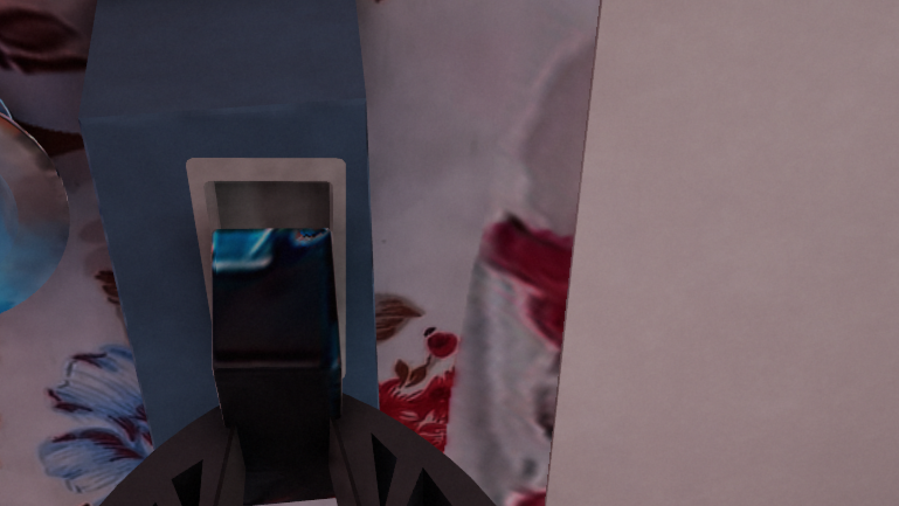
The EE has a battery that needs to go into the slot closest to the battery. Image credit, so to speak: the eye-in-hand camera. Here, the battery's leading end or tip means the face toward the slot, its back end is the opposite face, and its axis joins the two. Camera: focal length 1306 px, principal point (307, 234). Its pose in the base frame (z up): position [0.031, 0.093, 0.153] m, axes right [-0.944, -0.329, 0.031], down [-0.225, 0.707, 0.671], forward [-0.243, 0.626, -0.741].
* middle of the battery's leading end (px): (280, 303)
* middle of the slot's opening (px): (278, 279)
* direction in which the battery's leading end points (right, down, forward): [-0.05, -0.78, 0.62]
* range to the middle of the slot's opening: 22.4 cm
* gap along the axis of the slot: 8 mm
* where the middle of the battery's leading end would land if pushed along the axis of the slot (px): (280, 271)
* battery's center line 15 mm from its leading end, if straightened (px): (282, 370)
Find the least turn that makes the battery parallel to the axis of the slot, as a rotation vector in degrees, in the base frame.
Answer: [9, 4, 0]
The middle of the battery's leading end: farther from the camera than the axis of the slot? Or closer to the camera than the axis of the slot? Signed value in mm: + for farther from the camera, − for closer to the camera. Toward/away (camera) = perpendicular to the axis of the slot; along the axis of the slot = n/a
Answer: -2
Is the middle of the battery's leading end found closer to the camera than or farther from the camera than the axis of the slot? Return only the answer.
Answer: closer
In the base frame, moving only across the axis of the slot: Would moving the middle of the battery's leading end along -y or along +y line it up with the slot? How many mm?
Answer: 2 mm +y
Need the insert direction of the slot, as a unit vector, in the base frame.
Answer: [0.00, 0.00, -1.00]
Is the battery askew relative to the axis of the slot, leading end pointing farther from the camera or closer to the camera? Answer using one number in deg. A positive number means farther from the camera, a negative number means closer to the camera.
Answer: -9
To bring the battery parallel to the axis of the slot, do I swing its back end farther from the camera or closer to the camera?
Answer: closer
